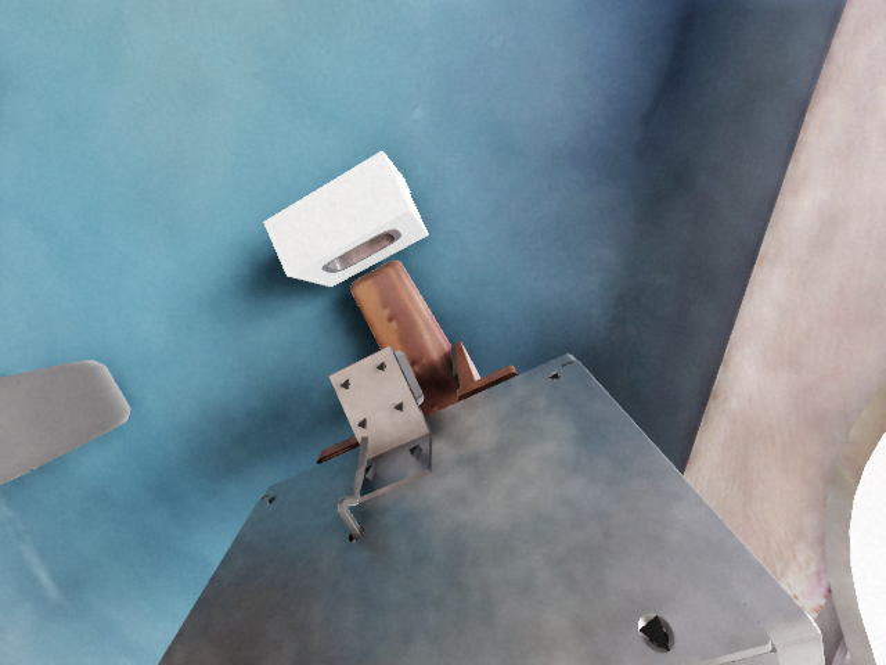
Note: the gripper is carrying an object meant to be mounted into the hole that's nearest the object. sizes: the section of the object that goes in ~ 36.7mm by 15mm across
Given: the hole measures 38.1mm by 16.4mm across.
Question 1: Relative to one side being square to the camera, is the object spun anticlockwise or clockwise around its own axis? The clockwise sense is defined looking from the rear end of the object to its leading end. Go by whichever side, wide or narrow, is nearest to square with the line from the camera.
Anticlockwise
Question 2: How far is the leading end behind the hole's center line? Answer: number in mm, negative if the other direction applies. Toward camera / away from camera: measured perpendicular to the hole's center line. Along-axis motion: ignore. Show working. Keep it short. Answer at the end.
Leading end at [373, 271], hole at [362, 252]
Gap along the axis ≈ 3.2 mm
Pushed straight in, it lands at [371, 266]
Its miss has a component of 16.3 px away from the viewer
Scale that way ≈ 0.64 px/mm
Offset = 16.3 / 0.64 = 25.5 mm
=> 25.5
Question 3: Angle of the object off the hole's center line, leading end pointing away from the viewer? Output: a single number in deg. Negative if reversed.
-11
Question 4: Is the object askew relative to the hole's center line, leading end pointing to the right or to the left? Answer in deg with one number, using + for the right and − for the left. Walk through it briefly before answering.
Leading end at [373, 271]
50 mm back along its center line: [412, 341]
If it were straight, that would be at [406, 344]
The difference has a component of 6.7 px to the right
At about 1.61 px/mm, that's 6.7 / 1.61 = 4.2 mm
Its rear end leans asin(4.2 / 50) = 5° that way, so its leading end points to the left
=> -5
